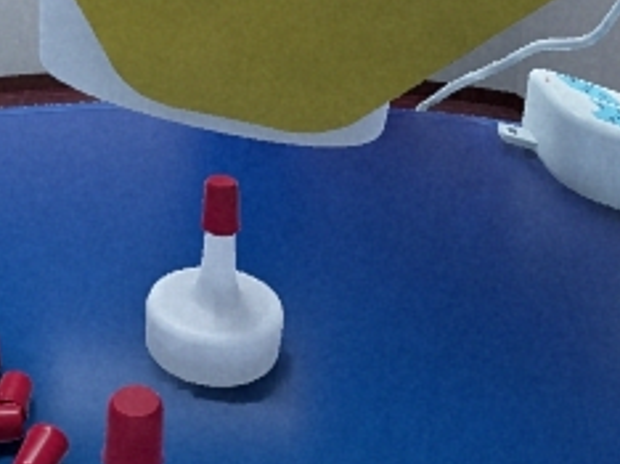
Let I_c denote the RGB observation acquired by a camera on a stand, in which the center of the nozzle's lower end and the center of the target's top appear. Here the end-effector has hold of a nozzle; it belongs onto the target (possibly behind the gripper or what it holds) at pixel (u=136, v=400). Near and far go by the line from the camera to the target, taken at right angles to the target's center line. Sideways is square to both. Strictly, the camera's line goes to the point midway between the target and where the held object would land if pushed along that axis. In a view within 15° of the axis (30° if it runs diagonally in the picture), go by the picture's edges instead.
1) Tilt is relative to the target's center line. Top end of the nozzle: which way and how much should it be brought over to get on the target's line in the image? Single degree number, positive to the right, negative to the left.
-9°
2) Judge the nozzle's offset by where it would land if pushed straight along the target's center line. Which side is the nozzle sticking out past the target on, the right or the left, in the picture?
right
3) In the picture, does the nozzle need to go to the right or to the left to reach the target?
It needs to go to the left.
